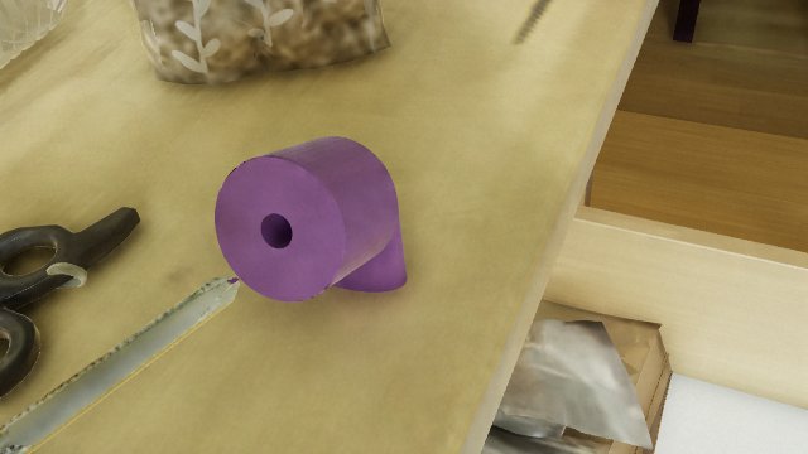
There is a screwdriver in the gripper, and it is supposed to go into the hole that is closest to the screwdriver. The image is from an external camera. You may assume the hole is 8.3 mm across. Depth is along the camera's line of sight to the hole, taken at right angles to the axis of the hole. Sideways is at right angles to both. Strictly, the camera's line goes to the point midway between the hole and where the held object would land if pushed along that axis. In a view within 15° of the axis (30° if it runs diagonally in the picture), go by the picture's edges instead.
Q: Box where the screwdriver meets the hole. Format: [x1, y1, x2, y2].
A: [70, 140, 360, 430]
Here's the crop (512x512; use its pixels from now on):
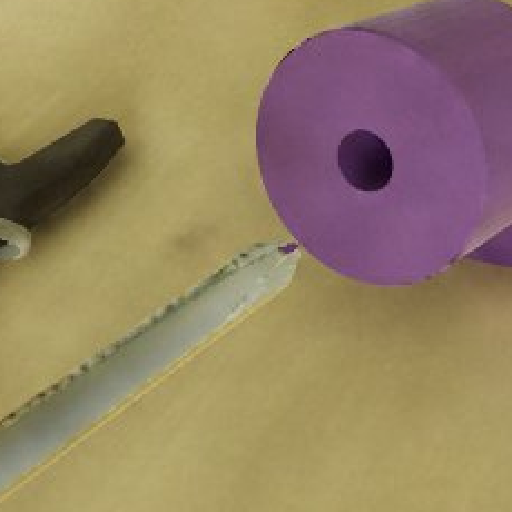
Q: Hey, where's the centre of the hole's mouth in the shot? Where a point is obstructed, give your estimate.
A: [364, 161]
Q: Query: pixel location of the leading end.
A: [293, 248]
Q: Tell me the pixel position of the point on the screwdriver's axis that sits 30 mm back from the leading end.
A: [87, 397]
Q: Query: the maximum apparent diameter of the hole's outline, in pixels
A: 65 px
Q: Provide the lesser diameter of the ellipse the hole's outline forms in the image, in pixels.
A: 53 px
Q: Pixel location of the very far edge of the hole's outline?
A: [341, 173]
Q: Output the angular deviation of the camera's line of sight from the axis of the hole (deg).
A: 36°
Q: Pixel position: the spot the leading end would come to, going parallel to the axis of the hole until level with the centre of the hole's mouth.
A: [383, 199]
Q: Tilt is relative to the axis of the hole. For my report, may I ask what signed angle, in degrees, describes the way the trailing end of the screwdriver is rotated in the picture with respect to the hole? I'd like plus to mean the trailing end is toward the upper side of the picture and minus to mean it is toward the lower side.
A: -6°
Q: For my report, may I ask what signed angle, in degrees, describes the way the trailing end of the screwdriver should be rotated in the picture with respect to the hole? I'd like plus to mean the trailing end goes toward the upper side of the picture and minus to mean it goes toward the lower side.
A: +6°
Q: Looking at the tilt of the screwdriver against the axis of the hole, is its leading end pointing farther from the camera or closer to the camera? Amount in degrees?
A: closer, 12°
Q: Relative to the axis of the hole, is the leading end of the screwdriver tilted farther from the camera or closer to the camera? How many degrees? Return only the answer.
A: closer, 12°
